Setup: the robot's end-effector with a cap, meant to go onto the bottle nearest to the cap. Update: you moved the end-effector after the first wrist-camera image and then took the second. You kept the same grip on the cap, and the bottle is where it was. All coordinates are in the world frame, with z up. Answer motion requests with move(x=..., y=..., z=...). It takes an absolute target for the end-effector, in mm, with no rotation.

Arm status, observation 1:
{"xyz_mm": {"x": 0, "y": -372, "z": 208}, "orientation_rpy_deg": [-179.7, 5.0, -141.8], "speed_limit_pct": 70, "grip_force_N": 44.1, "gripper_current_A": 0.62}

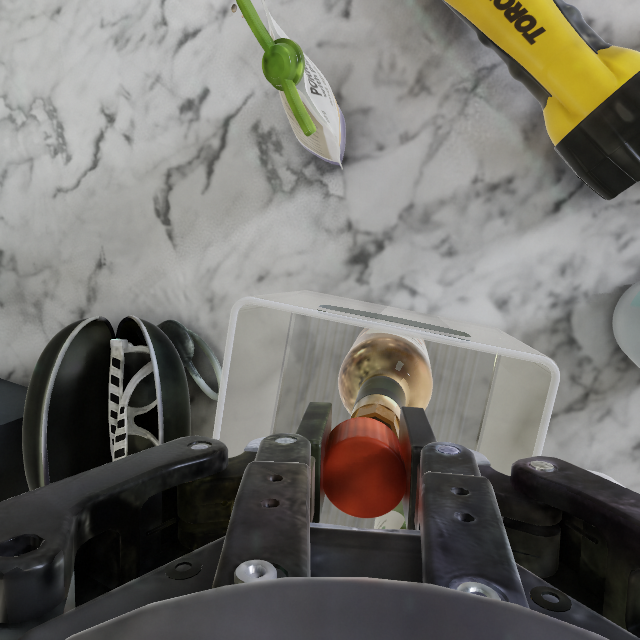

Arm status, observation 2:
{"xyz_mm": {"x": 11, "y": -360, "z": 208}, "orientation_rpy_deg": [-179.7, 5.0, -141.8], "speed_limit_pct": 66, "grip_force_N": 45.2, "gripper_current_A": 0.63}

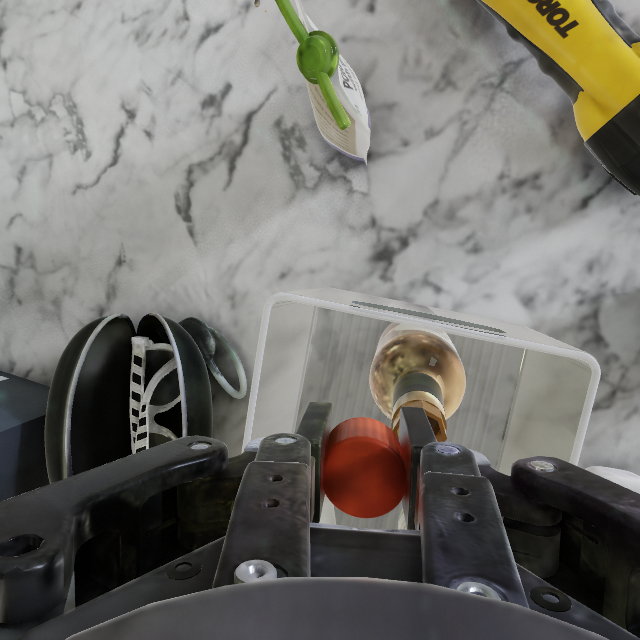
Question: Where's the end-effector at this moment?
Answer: {"x": 11, "y": -360, "z": 208}

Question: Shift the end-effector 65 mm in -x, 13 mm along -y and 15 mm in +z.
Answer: move(x=-54, y=-373, z=223)

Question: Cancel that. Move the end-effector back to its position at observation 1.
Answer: move(x=0, y=-372, z=208)
